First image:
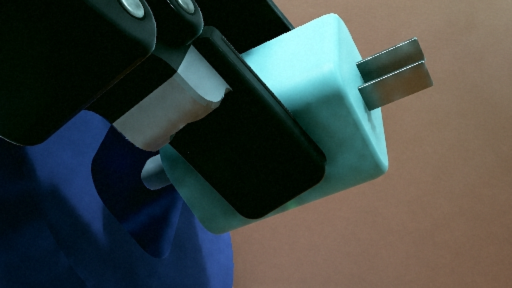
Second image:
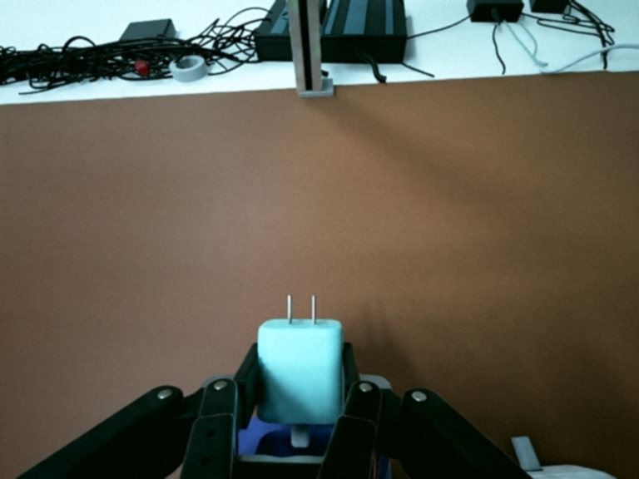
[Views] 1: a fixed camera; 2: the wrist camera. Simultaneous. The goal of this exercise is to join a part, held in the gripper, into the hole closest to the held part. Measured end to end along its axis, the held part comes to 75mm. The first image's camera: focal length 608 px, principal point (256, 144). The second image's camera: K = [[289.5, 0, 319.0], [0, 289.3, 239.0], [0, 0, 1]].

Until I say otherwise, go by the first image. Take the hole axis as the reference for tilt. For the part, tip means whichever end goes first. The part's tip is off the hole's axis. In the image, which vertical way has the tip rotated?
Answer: Up
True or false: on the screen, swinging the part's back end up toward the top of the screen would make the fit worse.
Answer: False
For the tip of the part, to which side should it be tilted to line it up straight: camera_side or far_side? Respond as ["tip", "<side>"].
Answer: ["tip", "camera_side"]
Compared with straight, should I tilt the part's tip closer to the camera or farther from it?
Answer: Closer to the camera.
